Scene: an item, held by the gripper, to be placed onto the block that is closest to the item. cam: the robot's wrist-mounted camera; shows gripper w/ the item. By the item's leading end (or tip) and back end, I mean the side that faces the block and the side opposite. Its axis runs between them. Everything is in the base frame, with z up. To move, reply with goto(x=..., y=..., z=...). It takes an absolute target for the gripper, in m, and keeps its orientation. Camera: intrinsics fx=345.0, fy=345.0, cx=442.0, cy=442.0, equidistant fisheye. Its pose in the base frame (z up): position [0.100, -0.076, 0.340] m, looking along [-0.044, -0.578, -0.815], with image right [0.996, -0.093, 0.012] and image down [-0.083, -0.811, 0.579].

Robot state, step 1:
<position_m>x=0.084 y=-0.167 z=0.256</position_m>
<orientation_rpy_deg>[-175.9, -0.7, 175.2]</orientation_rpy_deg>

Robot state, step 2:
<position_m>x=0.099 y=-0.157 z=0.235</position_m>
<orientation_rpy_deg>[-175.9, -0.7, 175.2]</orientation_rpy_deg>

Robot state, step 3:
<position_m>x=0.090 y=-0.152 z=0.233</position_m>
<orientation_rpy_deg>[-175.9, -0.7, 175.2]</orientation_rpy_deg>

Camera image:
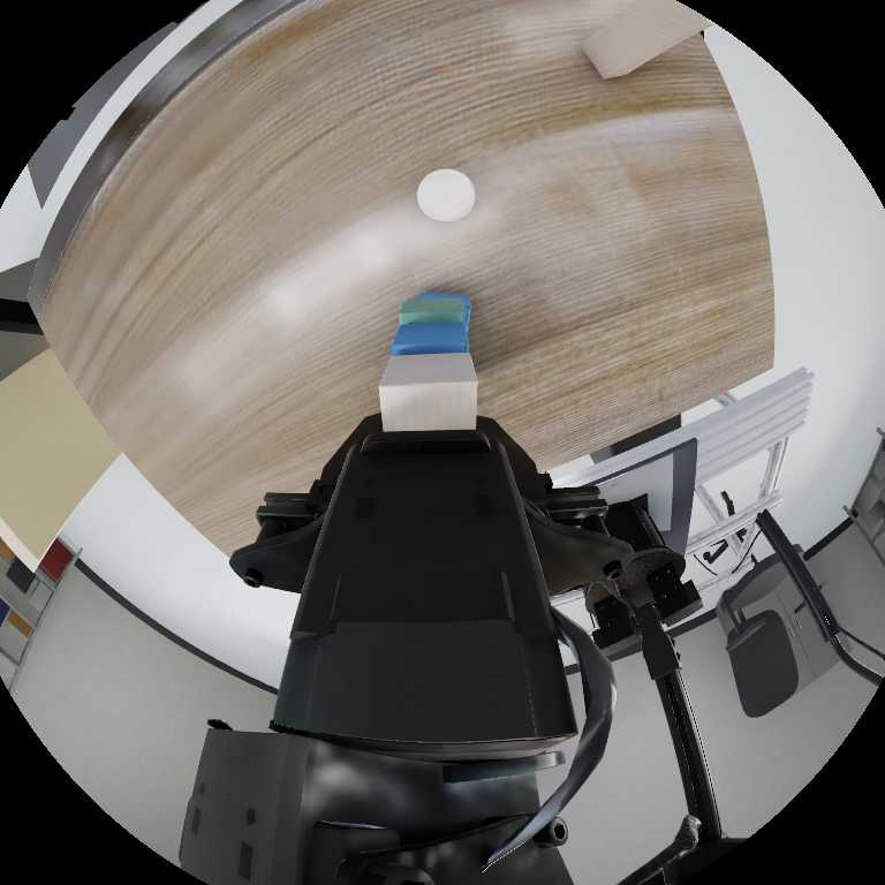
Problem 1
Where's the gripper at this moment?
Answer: x=0.090 y=-0.152 z=0.233

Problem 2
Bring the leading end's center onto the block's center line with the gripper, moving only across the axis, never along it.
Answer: goto(x=0.090, y=-0.150, z=0.233)
